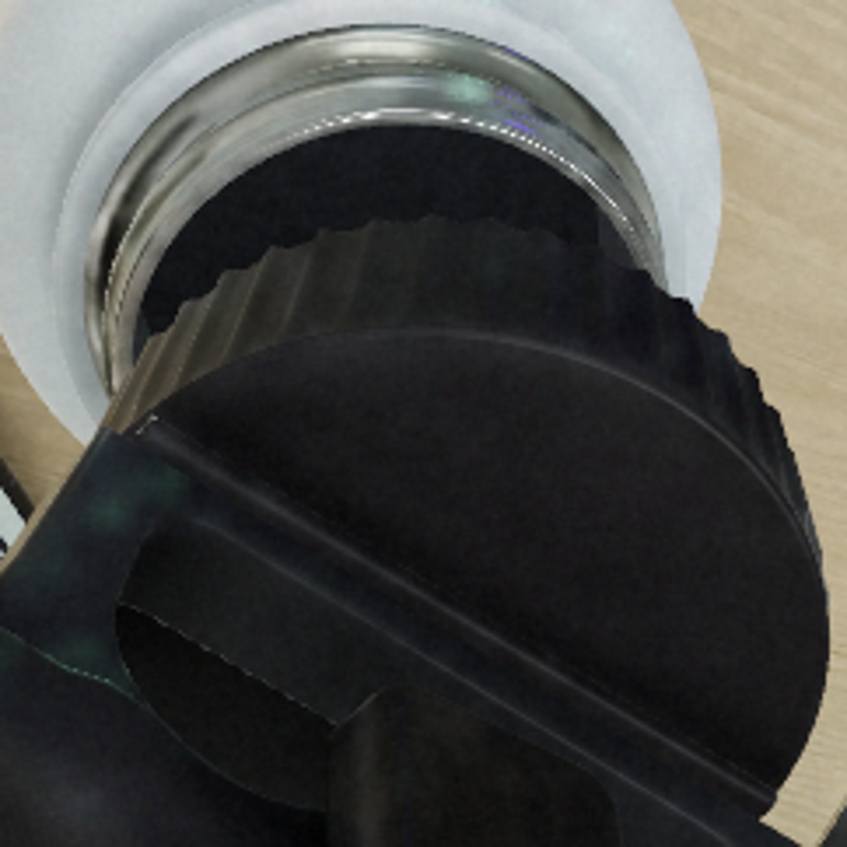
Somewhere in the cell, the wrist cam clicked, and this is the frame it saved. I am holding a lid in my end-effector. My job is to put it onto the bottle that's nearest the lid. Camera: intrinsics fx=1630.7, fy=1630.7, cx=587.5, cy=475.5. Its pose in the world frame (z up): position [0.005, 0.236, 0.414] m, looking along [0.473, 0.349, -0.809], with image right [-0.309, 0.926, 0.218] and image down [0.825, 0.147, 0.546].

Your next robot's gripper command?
Swing the lid's rear end 11 degrees right and 2 degrees farther from the camera, pivoting on its leading end. Shift the lid 7.6 mm closer to the camera. Then push it straight on.
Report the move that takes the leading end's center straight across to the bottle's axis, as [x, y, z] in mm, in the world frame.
[-6.5, -4.0, 0.0]
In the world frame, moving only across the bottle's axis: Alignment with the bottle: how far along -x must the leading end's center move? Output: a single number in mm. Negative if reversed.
6.5
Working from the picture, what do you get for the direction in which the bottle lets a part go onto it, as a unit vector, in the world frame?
[0.00, 0.00, -1.00]
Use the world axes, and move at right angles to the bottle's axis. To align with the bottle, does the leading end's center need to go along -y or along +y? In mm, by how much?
-y, 4.0 mm
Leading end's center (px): [449, 536]
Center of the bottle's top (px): [402, 372]
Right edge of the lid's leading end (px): [799, 483]
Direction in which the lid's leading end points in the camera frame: [-0.03, -0.55, 0.83]
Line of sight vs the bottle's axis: 31 degrees
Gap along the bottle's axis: 19.1 mm
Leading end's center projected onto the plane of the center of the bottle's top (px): [422, 432]
